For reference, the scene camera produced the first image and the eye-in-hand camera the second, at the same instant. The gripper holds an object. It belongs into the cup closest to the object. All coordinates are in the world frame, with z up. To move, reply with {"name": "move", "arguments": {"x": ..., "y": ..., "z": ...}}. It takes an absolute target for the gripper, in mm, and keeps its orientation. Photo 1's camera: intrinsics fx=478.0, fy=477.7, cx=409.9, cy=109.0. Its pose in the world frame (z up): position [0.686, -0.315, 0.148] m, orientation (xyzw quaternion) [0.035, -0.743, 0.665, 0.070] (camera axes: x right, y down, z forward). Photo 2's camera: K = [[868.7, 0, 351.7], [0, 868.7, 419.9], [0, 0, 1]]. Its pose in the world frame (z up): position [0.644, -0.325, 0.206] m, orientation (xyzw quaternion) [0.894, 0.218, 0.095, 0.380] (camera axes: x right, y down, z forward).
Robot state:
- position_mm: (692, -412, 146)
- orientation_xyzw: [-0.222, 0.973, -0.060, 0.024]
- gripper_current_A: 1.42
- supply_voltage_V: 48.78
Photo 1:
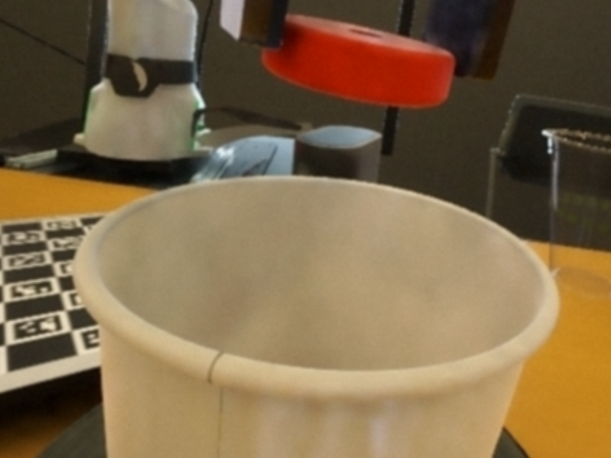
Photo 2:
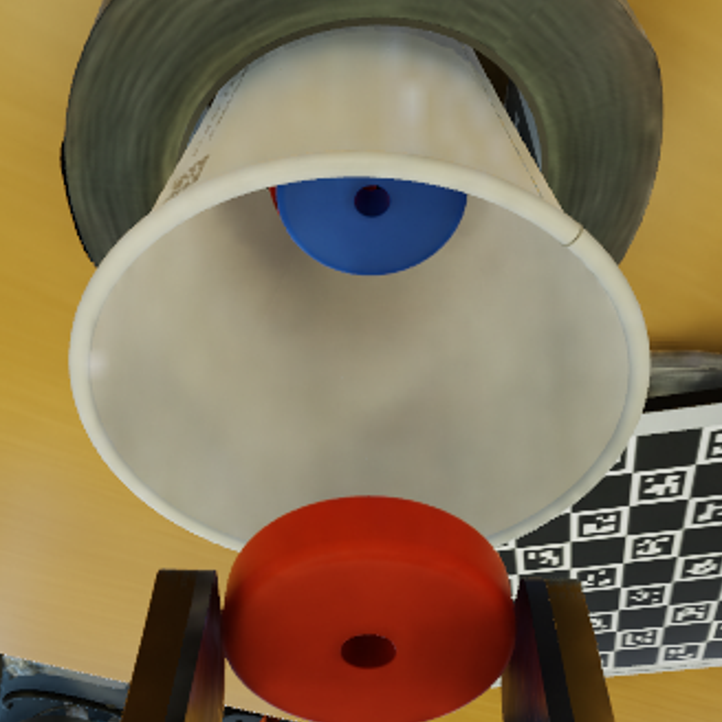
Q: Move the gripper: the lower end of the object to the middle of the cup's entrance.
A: {"name": "move", "arguments": {"x": 691, "y": -412, "z": 113}}

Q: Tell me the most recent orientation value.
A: [-0.222, 0.973, -0.060, 0.024]
